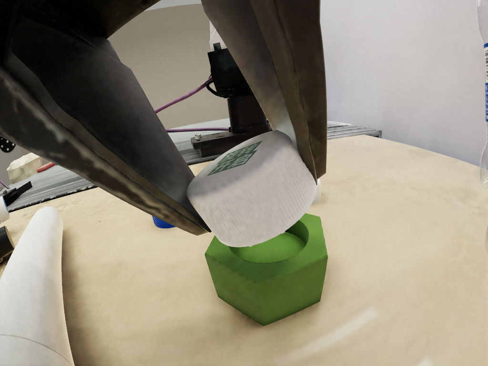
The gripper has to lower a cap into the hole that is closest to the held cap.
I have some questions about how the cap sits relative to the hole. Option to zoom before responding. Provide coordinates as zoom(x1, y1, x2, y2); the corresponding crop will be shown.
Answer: zoom(80, 66, 380, 366)
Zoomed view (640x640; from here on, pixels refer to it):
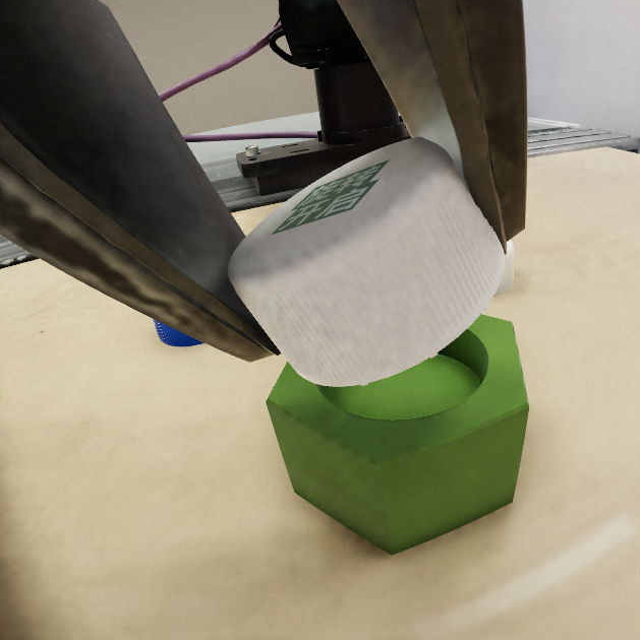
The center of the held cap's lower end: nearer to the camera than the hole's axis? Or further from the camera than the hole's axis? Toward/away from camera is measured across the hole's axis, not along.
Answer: nearer
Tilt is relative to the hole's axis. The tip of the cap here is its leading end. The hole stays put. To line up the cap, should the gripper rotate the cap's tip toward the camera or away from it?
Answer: Rotate the tip 2.9° toward the camera.
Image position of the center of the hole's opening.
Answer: (400, 359)
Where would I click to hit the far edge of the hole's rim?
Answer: (396, 315)
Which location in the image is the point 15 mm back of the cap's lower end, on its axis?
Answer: (332, 198)
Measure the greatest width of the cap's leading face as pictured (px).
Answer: 240 px
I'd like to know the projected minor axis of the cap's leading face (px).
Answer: 118 px
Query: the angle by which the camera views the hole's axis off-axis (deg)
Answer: 54.1°
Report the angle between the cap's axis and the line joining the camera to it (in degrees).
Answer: 61.7°
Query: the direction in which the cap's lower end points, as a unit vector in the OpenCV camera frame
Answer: [0.49, 0.80, 0.35]
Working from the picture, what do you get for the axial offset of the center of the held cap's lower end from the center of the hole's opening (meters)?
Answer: 0.021 m
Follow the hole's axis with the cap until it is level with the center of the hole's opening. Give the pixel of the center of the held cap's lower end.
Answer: (402, 420)
